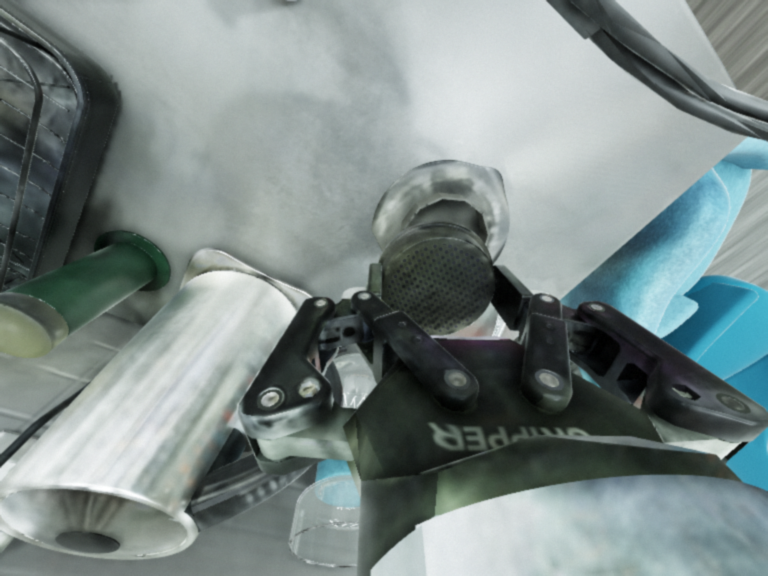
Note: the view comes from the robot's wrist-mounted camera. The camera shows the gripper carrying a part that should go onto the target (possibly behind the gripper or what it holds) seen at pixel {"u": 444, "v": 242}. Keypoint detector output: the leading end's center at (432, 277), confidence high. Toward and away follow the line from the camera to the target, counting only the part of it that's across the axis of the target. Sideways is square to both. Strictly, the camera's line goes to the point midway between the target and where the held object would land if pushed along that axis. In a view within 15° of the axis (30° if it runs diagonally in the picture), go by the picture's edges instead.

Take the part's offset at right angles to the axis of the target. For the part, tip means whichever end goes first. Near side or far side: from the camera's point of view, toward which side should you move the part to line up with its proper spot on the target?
Near side
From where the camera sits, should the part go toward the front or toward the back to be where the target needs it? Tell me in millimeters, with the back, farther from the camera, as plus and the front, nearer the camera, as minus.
-5.1 mm
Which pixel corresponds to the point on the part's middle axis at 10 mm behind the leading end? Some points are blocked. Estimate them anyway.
(435, 285)
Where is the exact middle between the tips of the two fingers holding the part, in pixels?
(433, 272)
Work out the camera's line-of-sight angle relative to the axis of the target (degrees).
25
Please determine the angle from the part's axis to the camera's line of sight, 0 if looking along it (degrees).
30
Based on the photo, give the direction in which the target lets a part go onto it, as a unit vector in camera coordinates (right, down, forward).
[-0.04, -0.50, 0.86]
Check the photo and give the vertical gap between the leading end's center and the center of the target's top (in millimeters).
27.3
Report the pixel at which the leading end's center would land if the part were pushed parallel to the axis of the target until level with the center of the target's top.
(425, 260)
